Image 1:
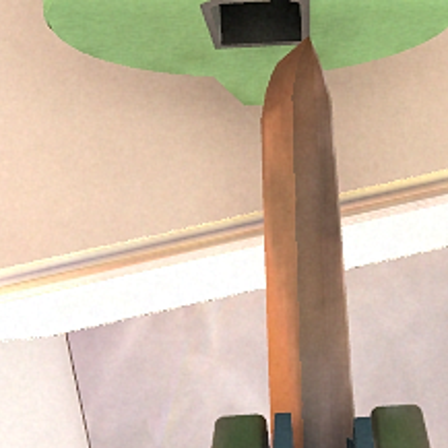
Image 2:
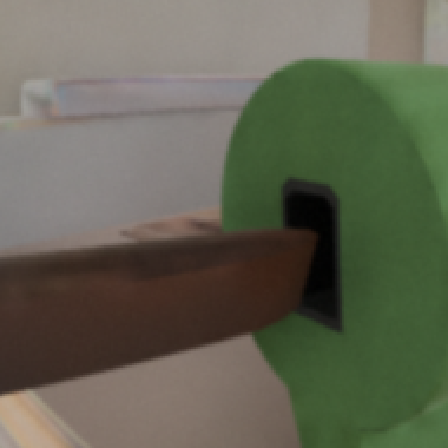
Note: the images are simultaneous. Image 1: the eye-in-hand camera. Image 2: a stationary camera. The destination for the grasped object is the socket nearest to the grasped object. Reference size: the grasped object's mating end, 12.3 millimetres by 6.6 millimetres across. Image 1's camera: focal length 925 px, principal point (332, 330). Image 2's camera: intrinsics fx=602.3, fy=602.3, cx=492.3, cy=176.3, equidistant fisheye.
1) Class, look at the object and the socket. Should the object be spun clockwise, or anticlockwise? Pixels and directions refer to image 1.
anticlockwise

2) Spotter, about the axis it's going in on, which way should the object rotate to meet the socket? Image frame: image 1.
Counterclockwise

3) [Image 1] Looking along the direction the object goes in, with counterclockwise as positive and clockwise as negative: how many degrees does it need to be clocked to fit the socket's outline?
23°

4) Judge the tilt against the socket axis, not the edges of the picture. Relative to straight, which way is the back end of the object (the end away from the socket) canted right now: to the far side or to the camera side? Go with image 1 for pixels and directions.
Camera side

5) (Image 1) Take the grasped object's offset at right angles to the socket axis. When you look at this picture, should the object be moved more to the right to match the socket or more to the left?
left

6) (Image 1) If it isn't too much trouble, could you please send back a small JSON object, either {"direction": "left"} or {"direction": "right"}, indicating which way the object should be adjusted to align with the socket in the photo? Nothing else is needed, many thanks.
{"direction": "left"}

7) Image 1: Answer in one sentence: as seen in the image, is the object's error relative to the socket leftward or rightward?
Its error is rightward.
